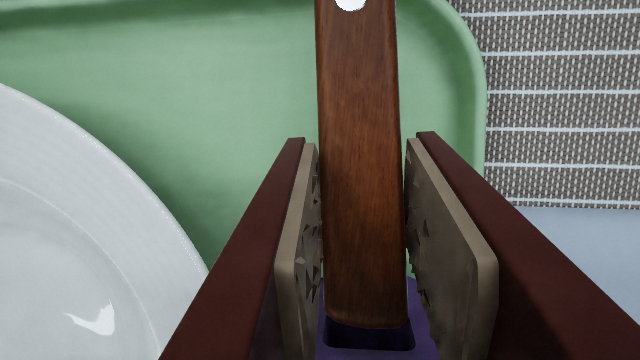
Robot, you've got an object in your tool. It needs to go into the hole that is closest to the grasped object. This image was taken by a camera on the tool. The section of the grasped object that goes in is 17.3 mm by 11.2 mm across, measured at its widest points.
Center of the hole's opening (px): (367, 328)
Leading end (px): (367, 319)
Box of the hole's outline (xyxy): [318, 309, 417, 352]
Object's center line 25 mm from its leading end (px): (363, 202)
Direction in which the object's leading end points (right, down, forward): [0.05, 0.99, 0.14]
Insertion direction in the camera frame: [0.05, 0.98, 0.17]
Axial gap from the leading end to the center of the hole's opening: 12.2 mm
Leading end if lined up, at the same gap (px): (366, 284)

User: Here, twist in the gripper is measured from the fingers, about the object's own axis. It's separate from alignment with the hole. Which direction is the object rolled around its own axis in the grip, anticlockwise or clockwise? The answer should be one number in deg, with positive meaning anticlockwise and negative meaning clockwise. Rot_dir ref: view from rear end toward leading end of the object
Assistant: -12.8

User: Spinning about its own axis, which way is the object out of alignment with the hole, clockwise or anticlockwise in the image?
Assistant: It's out clockwise.

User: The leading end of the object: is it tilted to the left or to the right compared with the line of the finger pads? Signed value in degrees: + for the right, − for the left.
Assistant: 0.0

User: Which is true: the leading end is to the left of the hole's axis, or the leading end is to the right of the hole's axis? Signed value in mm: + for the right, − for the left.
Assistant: 0.1

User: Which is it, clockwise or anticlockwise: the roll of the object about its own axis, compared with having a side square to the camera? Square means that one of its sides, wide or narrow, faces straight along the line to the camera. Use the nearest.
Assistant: Clockwise

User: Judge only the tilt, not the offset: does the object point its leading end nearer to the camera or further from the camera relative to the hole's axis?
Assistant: Nearer

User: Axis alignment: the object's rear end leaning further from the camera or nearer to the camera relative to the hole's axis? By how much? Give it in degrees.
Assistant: Further, 1.9 degrees

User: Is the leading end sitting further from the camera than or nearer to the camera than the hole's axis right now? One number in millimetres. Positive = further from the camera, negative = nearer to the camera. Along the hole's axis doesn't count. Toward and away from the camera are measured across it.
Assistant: -15.7
